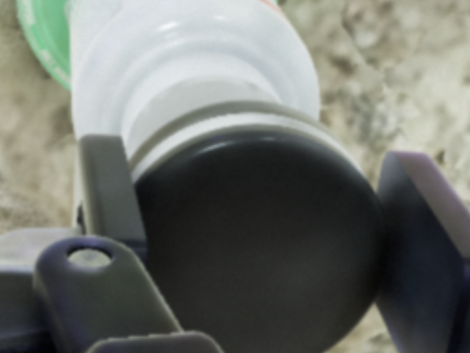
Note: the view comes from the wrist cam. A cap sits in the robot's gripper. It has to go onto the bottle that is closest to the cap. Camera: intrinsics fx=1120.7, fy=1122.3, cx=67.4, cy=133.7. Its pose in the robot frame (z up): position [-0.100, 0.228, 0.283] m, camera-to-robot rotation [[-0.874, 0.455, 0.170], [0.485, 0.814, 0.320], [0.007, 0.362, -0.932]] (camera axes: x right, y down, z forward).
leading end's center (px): (237, 219)
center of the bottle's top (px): (210, 156)
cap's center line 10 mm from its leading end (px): (247, 249)
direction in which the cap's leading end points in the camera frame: [-0.01, -0.38, 0.92]
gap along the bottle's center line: 0.0329 m
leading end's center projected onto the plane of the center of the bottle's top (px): (210, 140)
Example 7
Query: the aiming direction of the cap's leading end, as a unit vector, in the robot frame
[-0.01, -0.02, -1.00]
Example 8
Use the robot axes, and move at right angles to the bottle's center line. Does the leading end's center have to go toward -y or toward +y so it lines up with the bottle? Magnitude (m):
0.0028 m +y
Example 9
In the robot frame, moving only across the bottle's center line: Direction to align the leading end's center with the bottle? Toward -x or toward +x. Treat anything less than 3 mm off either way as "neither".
neither
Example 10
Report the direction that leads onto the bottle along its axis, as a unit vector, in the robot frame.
[0.00, 0.00, -1.00]
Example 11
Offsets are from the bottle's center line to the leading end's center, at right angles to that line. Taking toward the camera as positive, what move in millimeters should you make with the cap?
-3.0 mm
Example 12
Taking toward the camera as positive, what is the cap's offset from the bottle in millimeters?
3.0 mm
